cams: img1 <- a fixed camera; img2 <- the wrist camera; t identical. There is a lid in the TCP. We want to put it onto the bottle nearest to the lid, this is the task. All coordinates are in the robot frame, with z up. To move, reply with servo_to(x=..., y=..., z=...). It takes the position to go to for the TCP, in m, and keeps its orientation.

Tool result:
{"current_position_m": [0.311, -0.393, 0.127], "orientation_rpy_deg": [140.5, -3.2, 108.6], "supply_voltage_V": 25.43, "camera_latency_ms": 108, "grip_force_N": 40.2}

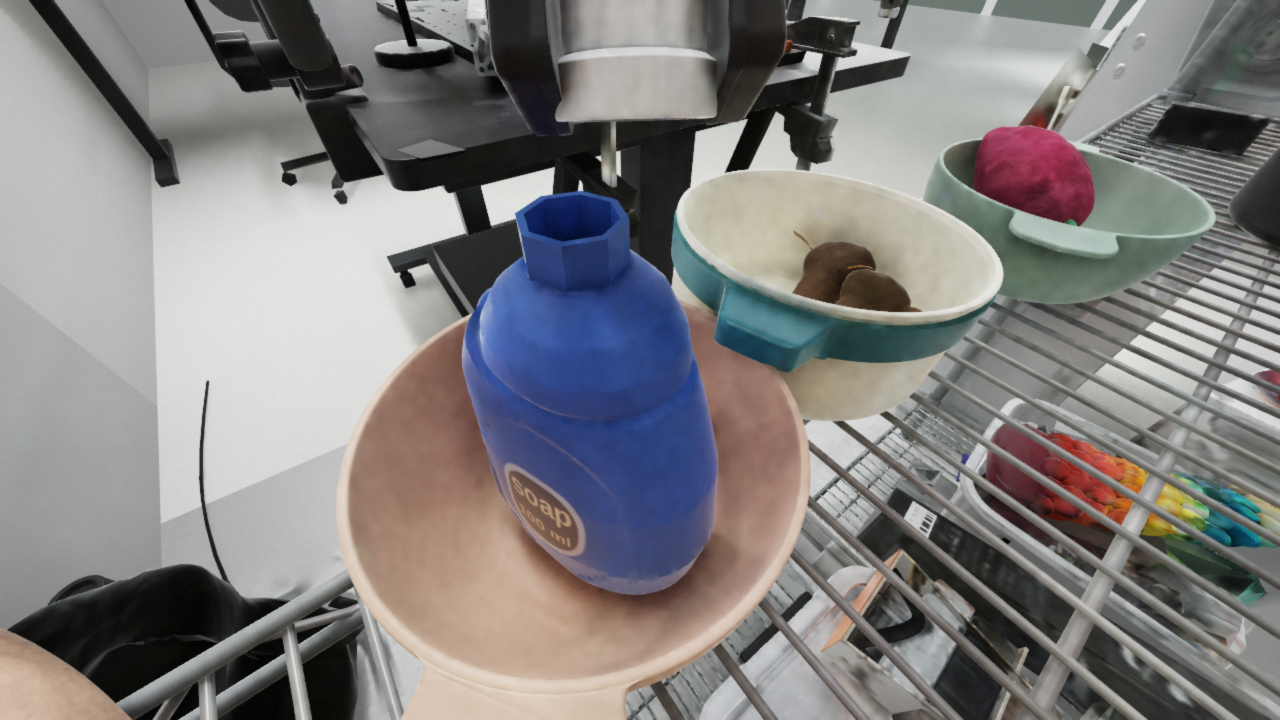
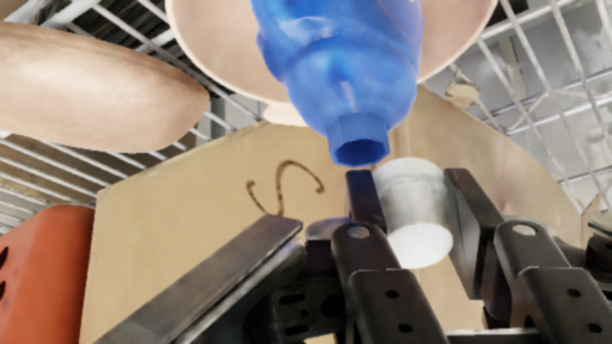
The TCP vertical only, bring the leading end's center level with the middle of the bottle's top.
servo_to(x=0.311, y=-0.393, z=0.113)
